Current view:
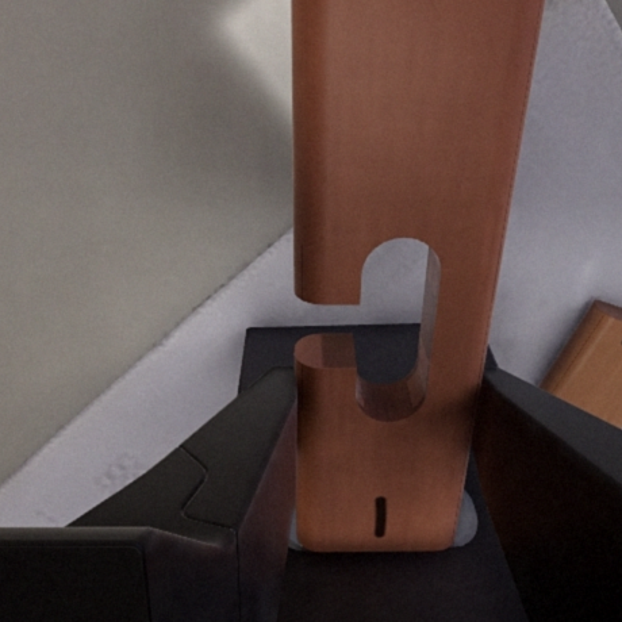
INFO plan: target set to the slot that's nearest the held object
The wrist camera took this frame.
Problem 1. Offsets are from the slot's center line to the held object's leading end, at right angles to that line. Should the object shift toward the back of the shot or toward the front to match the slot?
Toward the back
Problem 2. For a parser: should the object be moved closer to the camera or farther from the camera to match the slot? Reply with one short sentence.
It should be moved farther from the camera.
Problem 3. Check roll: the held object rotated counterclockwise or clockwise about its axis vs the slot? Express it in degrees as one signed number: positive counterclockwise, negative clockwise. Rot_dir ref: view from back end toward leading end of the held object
0.2
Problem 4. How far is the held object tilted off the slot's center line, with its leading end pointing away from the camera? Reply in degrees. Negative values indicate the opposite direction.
-0.6
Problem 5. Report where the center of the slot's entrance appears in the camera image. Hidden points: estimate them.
(375, 512)
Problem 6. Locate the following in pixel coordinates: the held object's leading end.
(375, 530)
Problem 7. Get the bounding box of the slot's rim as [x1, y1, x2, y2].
[283, 481, 469, 547]
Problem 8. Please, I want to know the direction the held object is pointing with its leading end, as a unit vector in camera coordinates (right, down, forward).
[-0.01, 0.86, 0.51]
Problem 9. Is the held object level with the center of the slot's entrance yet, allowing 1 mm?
yes
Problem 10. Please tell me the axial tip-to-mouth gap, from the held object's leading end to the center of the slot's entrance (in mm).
1
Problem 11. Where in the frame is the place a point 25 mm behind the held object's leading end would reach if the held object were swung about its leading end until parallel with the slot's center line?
(379, 423)
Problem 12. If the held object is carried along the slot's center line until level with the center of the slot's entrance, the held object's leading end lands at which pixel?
(375, 533)
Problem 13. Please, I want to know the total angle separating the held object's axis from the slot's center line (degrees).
1.7
